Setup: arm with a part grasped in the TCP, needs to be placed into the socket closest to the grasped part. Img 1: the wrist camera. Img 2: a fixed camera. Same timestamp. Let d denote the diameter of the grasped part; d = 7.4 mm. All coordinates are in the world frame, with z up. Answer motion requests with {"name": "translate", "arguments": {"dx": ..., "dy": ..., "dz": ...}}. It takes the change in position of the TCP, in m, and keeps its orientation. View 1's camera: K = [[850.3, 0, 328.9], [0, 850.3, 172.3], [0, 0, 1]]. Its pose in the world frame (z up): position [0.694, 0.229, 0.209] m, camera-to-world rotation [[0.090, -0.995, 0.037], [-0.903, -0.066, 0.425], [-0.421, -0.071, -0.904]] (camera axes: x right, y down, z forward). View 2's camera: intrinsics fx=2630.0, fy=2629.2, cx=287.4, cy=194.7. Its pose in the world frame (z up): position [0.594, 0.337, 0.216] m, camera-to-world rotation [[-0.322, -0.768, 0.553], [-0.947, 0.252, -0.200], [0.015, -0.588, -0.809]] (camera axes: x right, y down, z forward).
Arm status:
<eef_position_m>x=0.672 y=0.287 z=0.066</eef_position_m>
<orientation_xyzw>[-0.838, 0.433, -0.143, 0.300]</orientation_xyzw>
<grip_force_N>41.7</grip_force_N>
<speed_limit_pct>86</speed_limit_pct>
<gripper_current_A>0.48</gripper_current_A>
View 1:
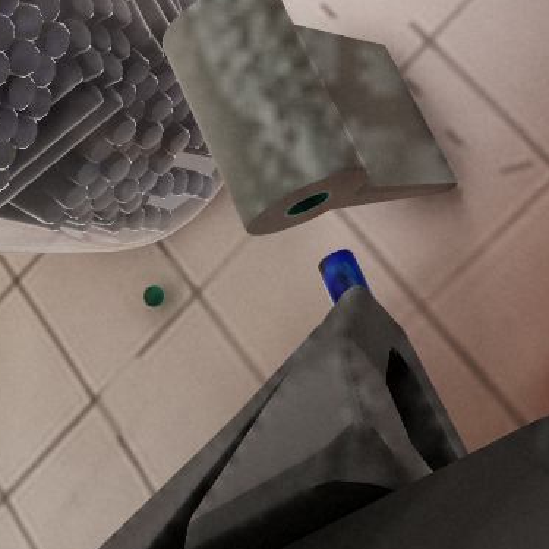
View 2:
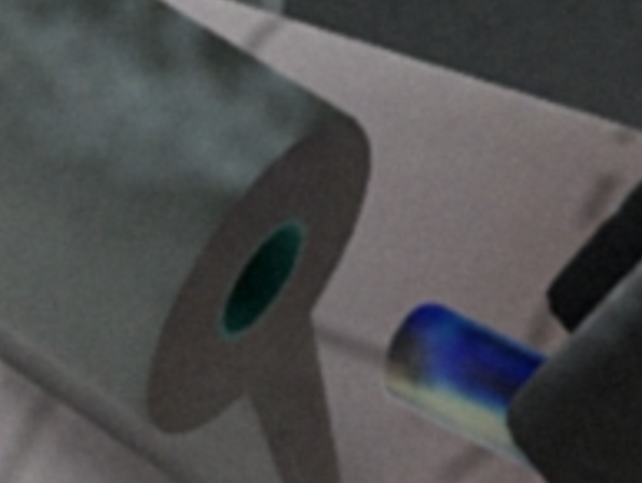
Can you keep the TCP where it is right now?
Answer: {"name": "translate", "arguments": {"dx": 0.000, "dy": 0.000, "dz": 0.000}}
